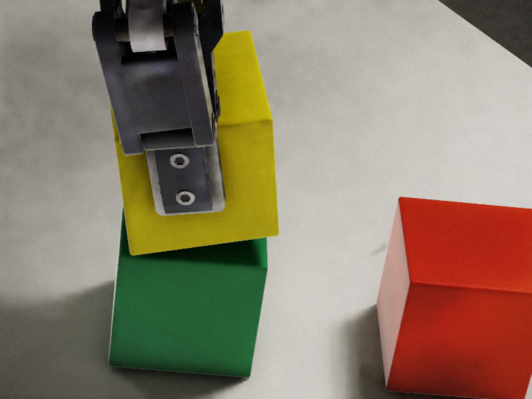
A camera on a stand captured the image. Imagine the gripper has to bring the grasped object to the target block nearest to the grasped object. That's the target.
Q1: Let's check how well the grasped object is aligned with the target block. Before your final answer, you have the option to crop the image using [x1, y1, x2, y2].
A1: [80, 40, 390, 350]
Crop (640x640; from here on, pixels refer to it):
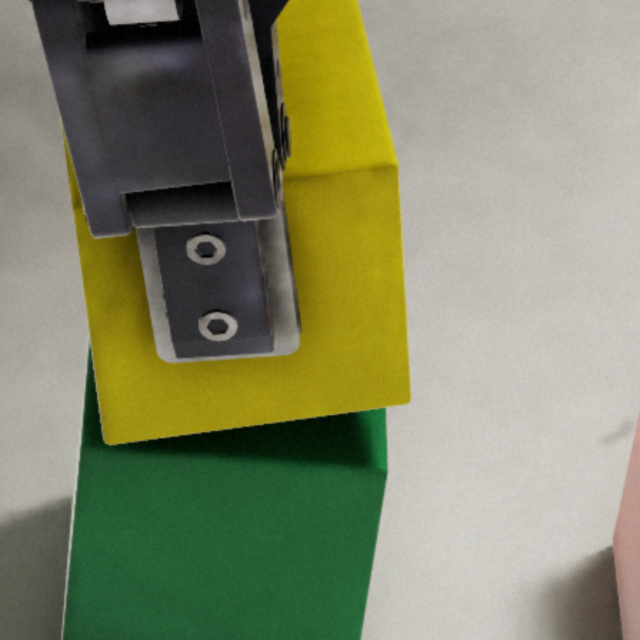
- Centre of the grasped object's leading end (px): [240, 327]
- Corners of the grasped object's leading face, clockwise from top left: [78, 252], [368, 214], [412, 406], [104, 448]
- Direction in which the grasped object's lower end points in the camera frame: [0.05, 0.75, 0.65]
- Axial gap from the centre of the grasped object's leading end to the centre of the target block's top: 7.5 mm
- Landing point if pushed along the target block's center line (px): [236, 364]

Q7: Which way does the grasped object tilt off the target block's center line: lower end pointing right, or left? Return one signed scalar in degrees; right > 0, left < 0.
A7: 9.7

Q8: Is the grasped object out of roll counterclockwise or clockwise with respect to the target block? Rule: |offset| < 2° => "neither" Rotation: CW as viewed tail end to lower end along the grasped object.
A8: Counterclockwise

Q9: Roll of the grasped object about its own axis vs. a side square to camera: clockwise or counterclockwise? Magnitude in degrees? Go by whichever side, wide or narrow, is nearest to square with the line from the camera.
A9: 3.1° counterclockwise

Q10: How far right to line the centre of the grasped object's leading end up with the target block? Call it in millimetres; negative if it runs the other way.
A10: 0.2

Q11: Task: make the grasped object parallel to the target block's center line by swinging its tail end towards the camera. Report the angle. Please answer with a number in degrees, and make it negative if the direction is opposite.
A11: -5.4

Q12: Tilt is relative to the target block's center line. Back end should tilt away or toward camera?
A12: away
